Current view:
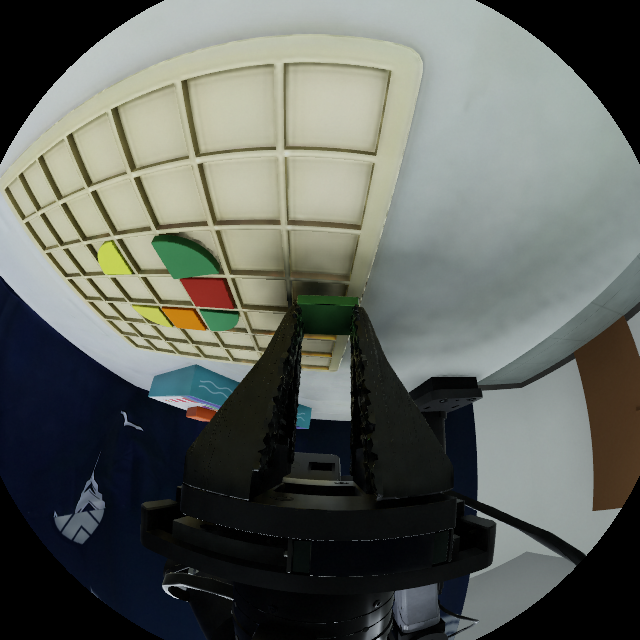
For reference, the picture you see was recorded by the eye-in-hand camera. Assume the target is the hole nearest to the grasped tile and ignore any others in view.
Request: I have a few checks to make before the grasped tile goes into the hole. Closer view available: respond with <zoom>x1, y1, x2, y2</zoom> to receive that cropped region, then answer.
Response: <zoom>260, 220, 410, 370</zoom>
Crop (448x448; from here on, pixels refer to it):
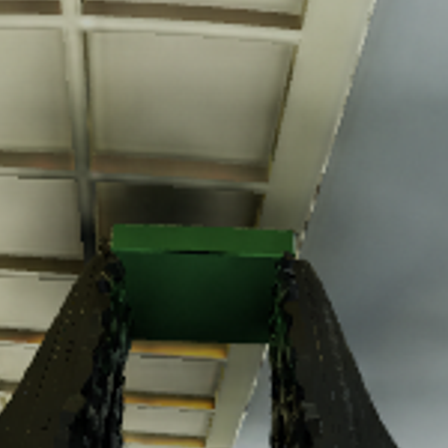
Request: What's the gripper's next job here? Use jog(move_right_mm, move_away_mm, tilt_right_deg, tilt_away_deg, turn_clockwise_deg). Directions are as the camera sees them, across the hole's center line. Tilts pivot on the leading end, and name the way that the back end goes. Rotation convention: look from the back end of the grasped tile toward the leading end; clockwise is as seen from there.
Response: jog(-4.7, 5.4, -1, 1, 2)
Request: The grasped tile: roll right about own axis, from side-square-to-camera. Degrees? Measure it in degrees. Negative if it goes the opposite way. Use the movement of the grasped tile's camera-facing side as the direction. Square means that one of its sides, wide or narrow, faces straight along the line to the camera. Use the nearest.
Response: 0
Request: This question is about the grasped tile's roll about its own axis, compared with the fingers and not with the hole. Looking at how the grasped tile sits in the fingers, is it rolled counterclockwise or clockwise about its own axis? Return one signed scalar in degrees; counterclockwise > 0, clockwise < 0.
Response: -2
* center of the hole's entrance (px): x=174, y=238
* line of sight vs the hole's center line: 54°
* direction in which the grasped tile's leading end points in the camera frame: [0.05, -0.85, 0.53]
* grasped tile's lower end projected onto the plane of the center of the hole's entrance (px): x=203, y=220
